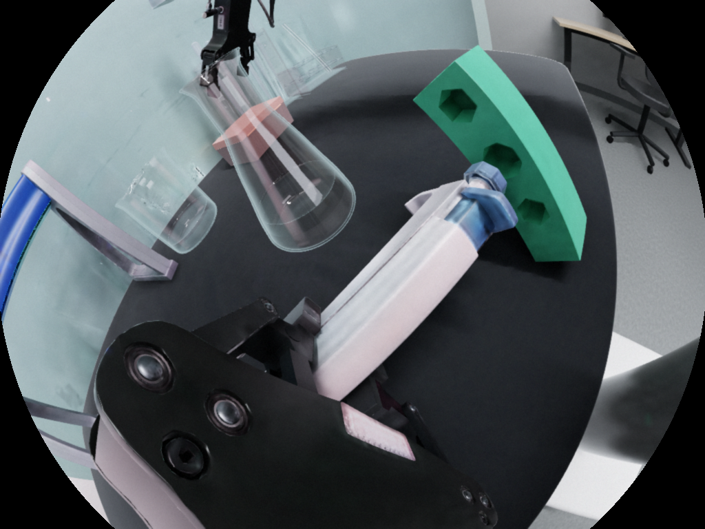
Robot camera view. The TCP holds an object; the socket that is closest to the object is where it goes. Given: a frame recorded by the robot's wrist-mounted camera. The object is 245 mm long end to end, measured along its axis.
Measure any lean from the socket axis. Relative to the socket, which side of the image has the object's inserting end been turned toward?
Right
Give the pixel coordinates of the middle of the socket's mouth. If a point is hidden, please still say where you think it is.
(501, 161)
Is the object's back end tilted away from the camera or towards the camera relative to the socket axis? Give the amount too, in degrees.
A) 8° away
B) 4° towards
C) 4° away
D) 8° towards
A
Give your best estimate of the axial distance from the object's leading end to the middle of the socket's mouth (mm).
15.6 mm
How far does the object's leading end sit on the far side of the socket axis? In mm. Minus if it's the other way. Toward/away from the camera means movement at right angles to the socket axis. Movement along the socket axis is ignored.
-0.6
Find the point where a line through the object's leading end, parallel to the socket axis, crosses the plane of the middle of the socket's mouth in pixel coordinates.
(498, 158)
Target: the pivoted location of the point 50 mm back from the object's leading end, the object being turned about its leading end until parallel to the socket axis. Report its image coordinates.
(437, 271)
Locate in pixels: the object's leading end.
(489, 178)
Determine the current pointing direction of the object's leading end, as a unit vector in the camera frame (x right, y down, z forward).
[0.69, -0.73, 0.03]
